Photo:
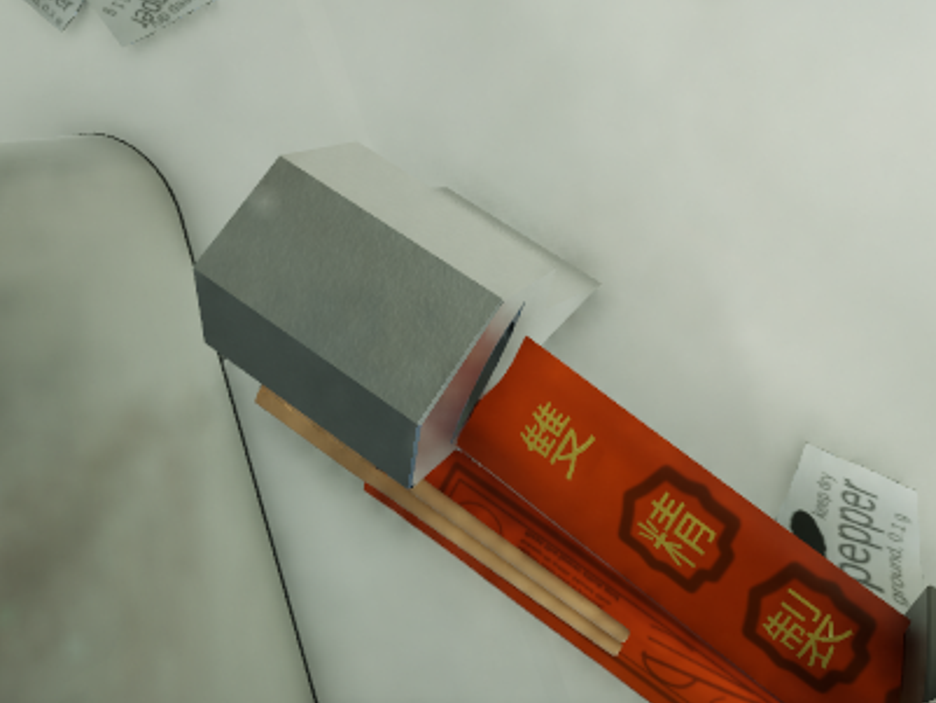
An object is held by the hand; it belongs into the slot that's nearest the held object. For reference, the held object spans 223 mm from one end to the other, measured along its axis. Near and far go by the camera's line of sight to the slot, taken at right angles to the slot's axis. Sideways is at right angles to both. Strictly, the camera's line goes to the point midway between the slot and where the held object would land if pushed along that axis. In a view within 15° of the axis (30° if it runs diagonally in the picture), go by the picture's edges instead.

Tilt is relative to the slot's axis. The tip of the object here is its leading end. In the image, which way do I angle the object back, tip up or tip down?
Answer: Tip down

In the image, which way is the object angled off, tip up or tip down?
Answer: Tip up

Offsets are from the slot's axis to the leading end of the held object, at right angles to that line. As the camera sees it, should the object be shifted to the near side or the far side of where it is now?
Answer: the near side

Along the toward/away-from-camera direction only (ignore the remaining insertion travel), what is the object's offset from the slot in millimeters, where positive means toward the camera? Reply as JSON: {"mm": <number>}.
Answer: {"mm": -5.1}

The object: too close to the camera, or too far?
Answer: Too far

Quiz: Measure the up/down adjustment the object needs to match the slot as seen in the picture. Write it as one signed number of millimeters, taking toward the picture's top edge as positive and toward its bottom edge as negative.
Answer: +2.1 mm

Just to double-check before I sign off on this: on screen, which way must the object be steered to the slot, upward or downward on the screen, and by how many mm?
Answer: Upward, 2.1 mm

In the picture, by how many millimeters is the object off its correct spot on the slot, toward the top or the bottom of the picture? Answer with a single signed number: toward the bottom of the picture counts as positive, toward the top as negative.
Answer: +2.1 mm
